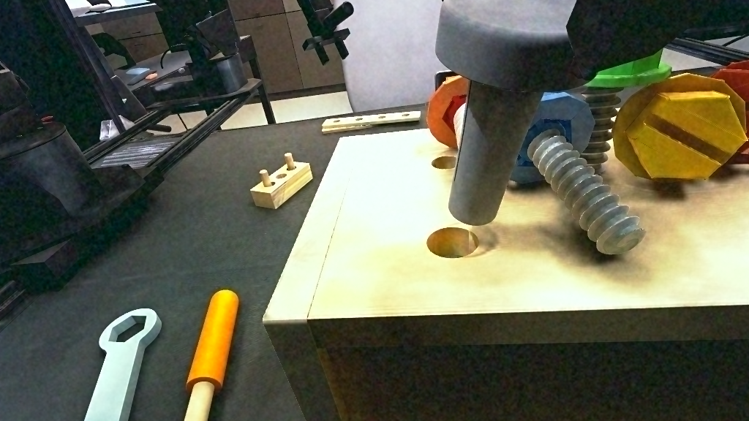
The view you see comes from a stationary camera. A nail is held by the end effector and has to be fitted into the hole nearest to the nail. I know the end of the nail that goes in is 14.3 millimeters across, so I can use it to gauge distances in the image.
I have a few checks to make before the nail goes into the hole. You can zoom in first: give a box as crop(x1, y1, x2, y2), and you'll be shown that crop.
crop(320, 30, 610, 320)
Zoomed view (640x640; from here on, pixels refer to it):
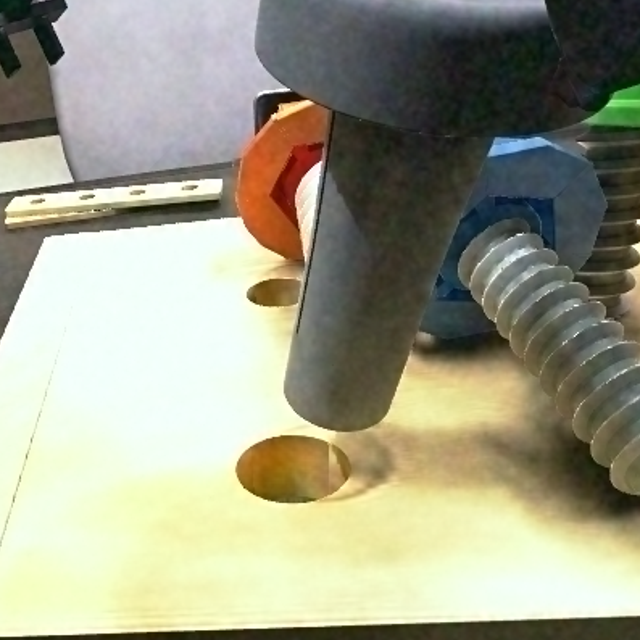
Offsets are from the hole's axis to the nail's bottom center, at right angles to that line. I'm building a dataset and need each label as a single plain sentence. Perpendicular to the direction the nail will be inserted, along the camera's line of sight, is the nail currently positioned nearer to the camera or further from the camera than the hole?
It is positioned further from the camera.
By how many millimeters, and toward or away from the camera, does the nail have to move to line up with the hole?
3.0 mm toward the camera.
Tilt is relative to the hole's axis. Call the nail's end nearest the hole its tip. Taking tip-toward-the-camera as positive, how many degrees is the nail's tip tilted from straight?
-11 degrees
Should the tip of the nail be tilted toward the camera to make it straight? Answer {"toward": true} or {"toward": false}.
{"toward": true}
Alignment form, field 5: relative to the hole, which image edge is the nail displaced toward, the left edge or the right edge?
Right edge
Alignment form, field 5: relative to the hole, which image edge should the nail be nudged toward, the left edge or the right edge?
Left edge
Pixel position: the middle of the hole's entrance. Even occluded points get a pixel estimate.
(292, 467)
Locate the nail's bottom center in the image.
(335, 394)
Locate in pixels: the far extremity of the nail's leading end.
(335, 359)
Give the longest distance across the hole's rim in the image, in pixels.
113 px
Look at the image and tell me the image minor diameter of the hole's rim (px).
69 px
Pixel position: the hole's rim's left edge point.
(235, 467)
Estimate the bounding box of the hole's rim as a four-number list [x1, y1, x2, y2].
[236, 434, 349, 503]
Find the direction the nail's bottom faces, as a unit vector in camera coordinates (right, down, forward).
[-0.01, 0.71, 0.71]
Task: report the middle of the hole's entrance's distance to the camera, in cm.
11.8 cm
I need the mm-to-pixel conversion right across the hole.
7.4
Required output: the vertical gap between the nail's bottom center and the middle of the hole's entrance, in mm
9.7 mm
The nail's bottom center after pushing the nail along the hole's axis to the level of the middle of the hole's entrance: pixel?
(336, 453)
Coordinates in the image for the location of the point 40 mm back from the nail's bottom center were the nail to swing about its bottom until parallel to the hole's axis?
(332, 81)
